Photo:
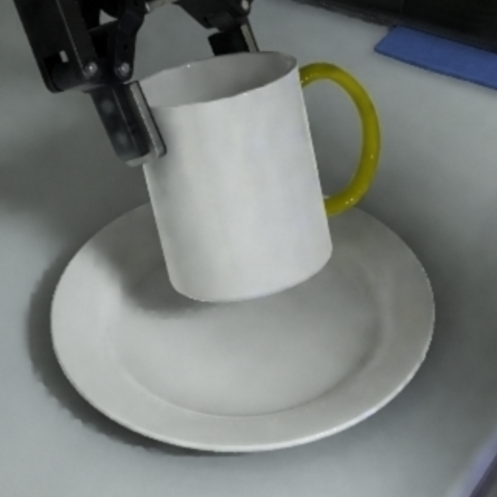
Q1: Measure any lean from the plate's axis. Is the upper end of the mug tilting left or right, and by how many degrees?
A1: Left, 10 degrees
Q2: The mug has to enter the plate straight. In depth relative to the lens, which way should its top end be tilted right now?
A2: Toward the lens
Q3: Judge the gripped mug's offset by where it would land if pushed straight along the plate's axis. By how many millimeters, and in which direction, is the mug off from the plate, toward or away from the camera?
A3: 8.1 mm away from the camera
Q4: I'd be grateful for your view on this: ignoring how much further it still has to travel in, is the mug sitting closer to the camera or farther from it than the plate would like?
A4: farther
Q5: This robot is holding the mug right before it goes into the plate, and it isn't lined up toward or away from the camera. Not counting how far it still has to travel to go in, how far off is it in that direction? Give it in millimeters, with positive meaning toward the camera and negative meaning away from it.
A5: -8.1 mm
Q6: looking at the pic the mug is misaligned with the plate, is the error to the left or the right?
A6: to the right
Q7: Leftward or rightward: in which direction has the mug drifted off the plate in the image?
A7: Rightward
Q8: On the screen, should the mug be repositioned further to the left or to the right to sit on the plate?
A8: It should be repositioned further to the left.
